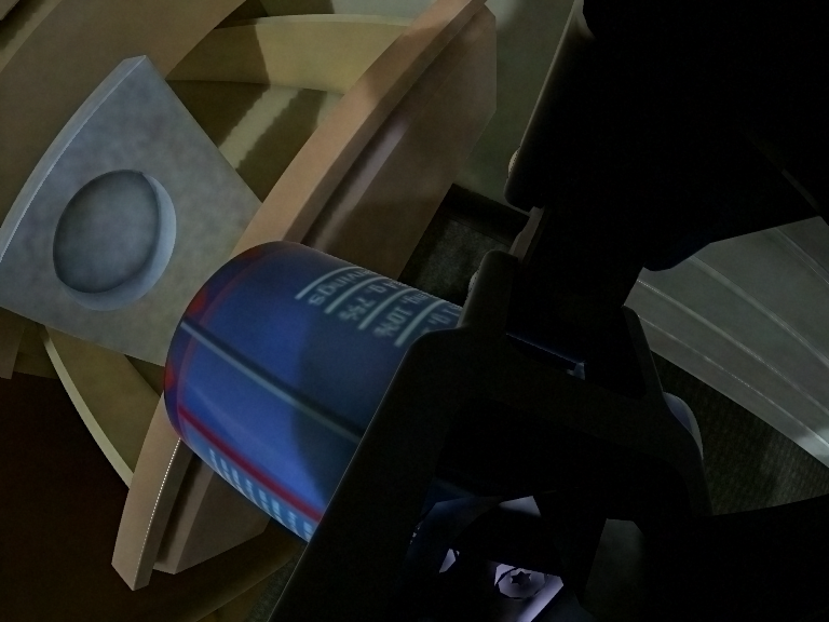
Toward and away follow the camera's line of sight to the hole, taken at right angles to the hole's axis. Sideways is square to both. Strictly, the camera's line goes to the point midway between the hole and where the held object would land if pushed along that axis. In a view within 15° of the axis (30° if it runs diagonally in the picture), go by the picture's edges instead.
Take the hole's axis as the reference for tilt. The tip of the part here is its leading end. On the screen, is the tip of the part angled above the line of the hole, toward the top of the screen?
No

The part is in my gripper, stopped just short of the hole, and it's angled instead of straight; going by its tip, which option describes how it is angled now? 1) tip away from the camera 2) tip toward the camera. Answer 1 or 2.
1

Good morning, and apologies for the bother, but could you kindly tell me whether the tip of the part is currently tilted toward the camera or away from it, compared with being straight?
Away

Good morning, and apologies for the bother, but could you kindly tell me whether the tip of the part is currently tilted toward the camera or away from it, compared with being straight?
Away
